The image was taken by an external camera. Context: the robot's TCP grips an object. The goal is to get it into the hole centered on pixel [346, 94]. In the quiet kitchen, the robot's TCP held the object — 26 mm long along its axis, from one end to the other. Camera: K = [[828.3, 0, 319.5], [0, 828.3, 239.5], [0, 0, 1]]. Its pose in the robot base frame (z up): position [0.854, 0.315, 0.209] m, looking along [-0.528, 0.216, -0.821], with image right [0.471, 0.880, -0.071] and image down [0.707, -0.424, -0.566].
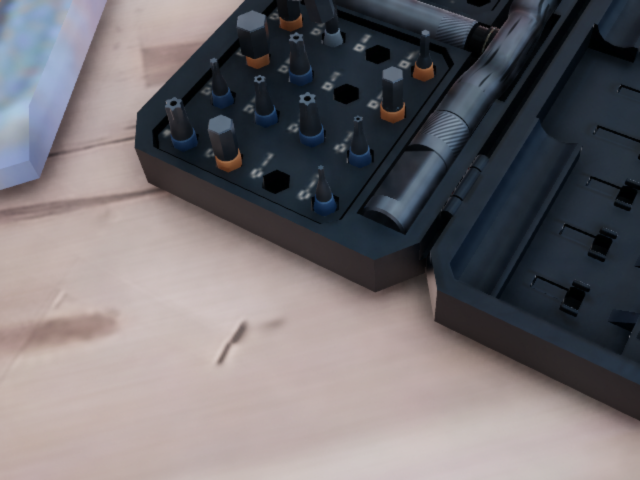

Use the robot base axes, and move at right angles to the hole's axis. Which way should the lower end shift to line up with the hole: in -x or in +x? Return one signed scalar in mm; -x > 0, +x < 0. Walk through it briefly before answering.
Move right ≈ 4.6 mm, along [0.43, 0.90, 0.00]
Move away from the camera ≈ -7.3 mm, along [-0.90, 0.43, 0.00]
x: 4.6 × 0.43 + -7.3 × -0.9 = 8.5 mm
=> -8.5

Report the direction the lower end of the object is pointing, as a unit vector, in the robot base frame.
[0.16, 0.14, -0.98]

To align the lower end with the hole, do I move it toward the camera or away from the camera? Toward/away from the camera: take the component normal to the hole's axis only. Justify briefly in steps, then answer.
Lower end at [323, 16], hole at [346, 94]
Gap along the axis ≈ 22.0 mm
Pushed straight in, it lands at [328, 77]
Its miss has a component of 18.4 px away from the camera
Scale that way ≈ 2.53 px/mm
Offset = 18.4 / 2.53 = 7.3 mm
=> toward

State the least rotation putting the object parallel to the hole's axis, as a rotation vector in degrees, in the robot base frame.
[-8, 9, 0]

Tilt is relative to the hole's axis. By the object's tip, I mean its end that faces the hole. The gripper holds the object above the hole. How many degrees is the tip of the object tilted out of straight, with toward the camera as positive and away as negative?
+5°

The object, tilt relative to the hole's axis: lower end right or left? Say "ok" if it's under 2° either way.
right

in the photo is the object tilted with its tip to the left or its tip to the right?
right

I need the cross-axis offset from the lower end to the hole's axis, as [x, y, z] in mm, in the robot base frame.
[8.6, 1.0, 0.0]
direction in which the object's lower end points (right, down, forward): [0.26, 0.61, 0.75]
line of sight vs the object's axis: 55°
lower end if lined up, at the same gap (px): [342, 33]
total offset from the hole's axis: 8.6 mm
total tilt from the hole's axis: 12°
